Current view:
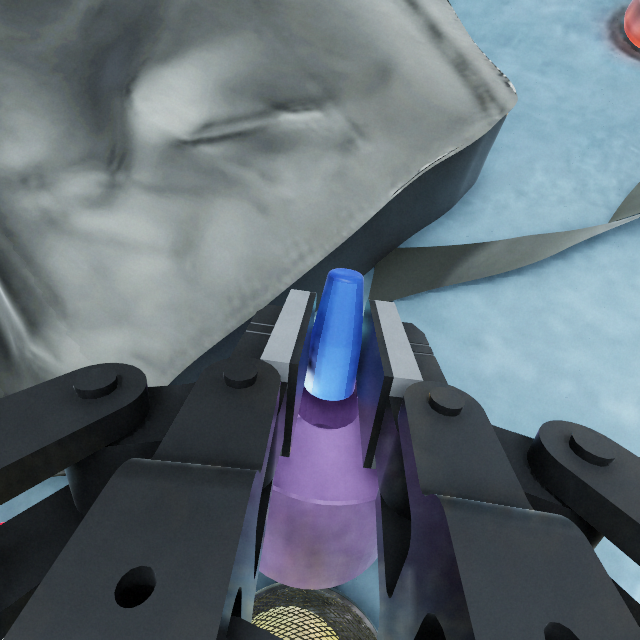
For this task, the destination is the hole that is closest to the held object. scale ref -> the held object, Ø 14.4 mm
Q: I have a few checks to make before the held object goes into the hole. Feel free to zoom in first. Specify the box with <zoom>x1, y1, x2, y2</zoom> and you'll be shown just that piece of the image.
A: <zoom>200, 250, 450, 500</zoom>
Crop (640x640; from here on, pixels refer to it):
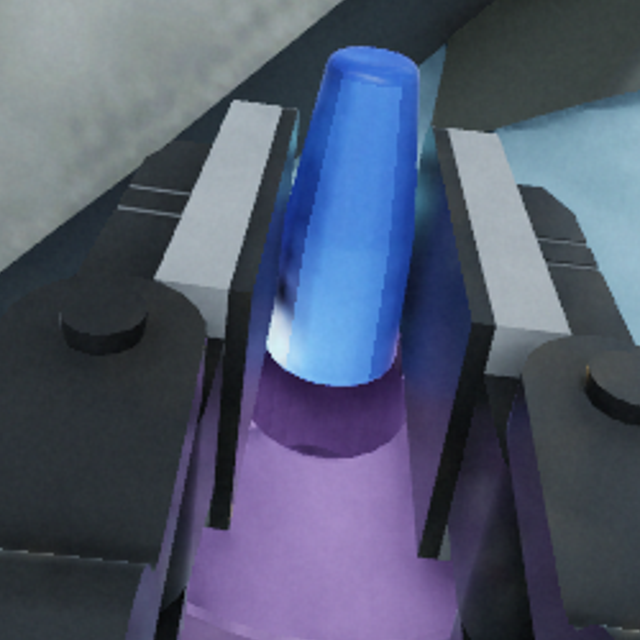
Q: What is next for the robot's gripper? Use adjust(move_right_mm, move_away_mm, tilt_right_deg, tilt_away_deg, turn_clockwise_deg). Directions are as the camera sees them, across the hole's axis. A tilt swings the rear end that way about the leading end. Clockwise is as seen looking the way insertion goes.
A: adjust(0.3, -2.6, 1, -8, 0)
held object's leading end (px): [330, 347]
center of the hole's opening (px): [324, 390]
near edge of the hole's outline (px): [313, 457]
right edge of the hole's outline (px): [408, 406]
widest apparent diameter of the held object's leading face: 131 px
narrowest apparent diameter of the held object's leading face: 75 px
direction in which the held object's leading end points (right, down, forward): [-0.12, 0.90, 0.41]
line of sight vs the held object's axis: 55°
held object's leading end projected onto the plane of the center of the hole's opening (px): [325, 373]
